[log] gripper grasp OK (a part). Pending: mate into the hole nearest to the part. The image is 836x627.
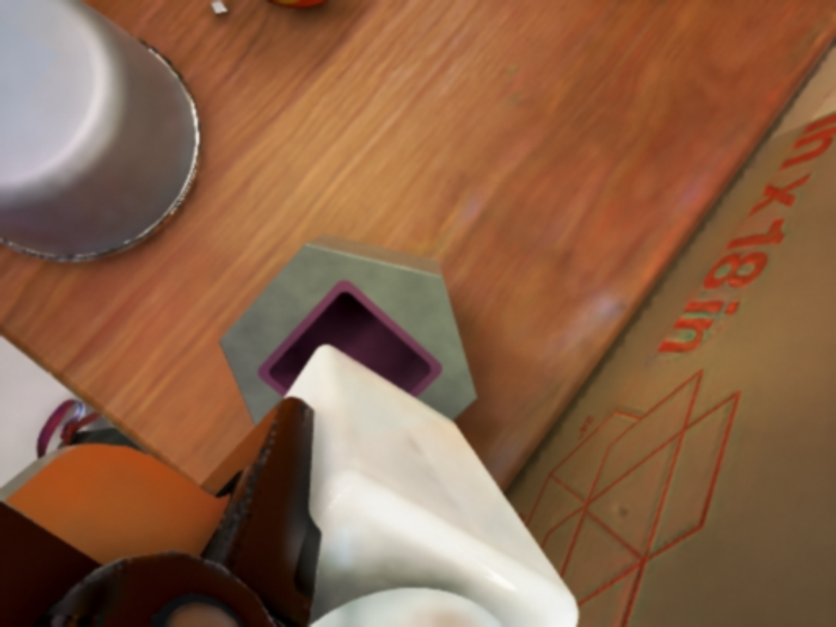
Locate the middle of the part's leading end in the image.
(347, 454)
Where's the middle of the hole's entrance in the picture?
(350, 370)
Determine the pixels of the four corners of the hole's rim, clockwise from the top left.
(344, 288), (434, 368), (355, 446), (265, 372)
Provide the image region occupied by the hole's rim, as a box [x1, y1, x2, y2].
[265, 288, 434, 446]
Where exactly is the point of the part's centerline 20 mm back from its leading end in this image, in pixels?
(354, 497)
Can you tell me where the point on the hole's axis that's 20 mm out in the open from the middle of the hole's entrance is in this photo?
(340, 398)
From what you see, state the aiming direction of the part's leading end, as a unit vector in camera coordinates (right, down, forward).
[-0.21, -0.06, 0.98]
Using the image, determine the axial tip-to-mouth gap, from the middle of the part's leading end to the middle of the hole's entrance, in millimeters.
50
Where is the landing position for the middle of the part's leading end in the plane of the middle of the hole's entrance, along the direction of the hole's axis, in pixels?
(370, 366)
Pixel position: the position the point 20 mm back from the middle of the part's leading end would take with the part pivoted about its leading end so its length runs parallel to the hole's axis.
(330, 521)
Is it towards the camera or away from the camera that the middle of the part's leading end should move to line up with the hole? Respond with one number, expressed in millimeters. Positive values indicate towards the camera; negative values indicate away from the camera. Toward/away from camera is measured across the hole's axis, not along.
-3
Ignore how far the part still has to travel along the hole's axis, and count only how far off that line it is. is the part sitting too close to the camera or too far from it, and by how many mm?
too close to the camera, 3 mm
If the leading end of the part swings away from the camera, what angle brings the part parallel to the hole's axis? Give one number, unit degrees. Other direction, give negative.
-14
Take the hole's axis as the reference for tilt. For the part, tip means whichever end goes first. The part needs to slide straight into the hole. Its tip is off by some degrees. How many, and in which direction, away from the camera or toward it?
14 degrees, away from the camera.
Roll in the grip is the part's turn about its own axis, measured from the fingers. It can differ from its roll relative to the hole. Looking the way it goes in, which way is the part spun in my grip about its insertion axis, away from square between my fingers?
Counterclockwise
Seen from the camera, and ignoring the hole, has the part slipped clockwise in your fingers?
No
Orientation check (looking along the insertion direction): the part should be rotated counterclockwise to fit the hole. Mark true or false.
False
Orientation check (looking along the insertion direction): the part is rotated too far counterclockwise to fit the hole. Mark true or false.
True
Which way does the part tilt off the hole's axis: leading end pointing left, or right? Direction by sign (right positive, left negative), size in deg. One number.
-8
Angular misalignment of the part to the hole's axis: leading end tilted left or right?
Left
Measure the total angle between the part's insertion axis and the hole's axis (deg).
16
